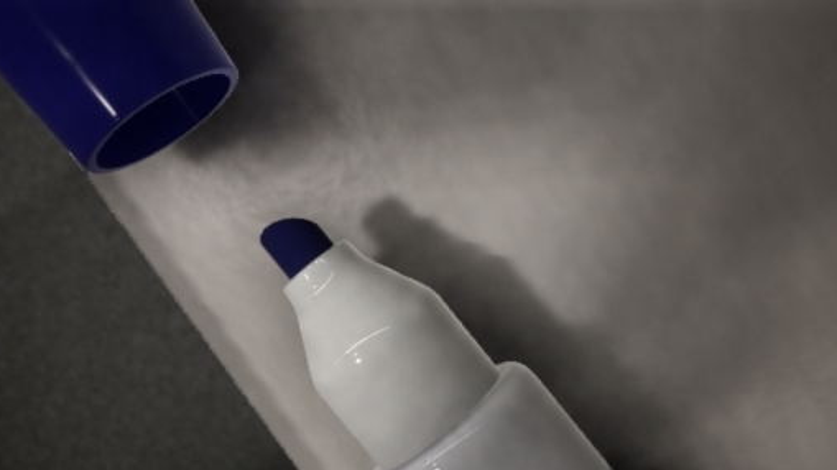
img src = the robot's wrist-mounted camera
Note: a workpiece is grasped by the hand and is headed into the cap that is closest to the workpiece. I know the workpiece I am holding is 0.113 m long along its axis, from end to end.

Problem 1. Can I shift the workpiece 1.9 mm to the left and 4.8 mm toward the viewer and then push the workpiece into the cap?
Not yet. That move goes the wrong way. Tilt the workpiece's rear end 2 deg to the left and 3 deg away from the viewer, pivoting on its leading end. Shift the workpiece 1.9 mm to the left and 4.8 mm away from the viewer. Then push it straight in.
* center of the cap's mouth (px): [165, 122]
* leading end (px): [272, 224]
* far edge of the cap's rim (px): [178, 137]
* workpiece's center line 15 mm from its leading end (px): [386, 363]
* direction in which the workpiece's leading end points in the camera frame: [-0.63, -0.78, -0.06]
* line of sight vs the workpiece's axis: 81 deg
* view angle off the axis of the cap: 75 deg
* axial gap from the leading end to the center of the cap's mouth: 12.9 mm
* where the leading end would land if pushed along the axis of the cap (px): [174, 95]
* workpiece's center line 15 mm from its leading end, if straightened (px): [380, 367]
